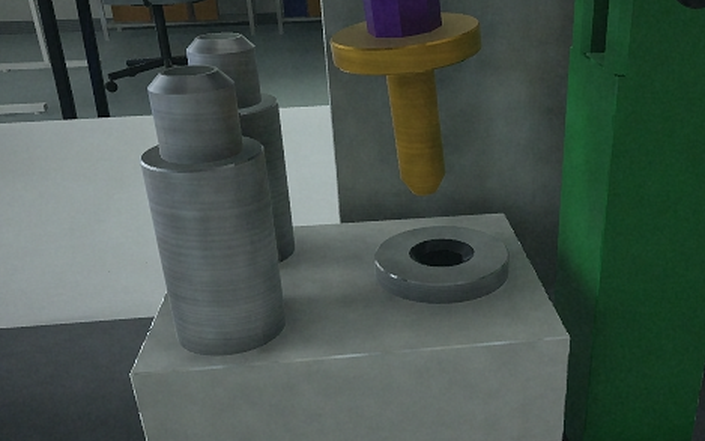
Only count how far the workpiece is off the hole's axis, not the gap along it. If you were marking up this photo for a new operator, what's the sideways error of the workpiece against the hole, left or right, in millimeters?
Left, 2.8 mm
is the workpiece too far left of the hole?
yes
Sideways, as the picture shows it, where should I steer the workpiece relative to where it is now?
Further right
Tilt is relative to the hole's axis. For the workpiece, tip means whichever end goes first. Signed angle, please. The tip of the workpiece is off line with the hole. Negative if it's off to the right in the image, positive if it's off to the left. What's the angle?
-5°
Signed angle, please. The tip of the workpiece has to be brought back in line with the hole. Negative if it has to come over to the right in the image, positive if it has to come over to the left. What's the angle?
5°
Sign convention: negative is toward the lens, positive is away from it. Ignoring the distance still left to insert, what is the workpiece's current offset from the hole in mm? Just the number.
-4.5
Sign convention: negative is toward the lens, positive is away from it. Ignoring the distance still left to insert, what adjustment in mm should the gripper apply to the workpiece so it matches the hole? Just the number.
4.5
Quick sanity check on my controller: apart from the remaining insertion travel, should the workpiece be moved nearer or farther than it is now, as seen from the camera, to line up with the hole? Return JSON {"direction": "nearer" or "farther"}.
{"direction": "farther"}
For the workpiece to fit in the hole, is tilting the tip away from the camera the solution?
No
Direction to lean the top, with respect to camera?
Away from the camera.
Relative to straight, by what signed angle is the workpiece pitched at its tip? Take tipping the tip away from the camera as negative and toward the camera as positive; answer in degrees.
-3°
